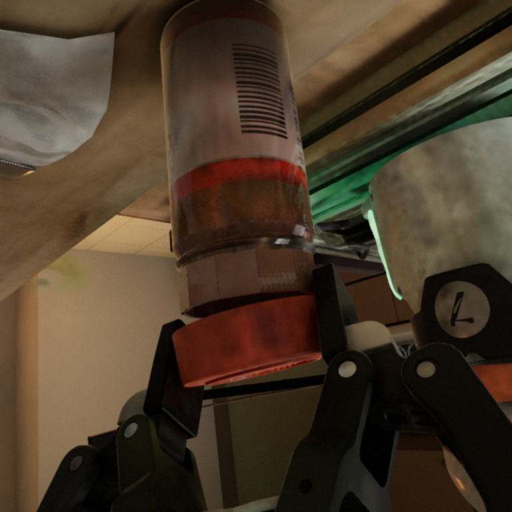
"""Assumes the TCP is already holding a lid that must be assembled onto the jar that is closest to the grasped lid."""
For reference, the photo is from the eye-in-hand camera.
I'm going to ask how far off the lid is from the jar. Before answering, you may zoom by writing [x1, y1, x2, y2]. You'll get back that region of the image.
[170, 270, 400, 500]
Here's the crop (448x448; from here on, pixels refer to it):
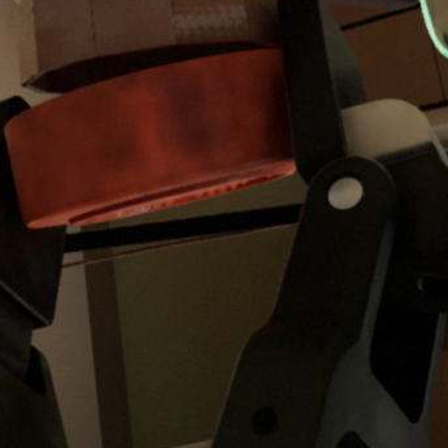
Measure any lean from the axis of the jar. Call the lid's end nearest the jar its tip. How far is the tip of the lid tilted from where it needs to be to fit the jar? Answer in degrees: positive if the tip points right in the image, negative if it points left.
-6°
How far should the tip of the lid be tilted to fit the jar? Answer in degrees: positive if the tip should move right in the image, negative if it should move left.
+6°
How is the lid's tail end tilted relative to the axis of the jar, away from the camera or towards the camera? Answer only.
Towards
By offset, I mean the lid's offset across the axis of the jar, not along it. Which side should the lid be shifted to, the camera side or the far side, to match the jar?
The far side, 4 mm.
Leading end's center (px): (161, 95)
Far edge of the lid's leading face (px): (164, 116)
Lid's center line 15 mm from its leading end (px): (180, 179)
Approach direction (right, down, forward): [-0.13, -0.96, 0.26]
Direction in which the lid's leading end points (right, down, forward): [-0.23, -0.93, 0.28]
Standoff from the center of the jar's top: 5 mm
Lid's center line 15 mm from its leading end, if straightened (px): (172, 180)
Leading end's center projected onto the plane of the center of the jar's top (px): (158, 67)
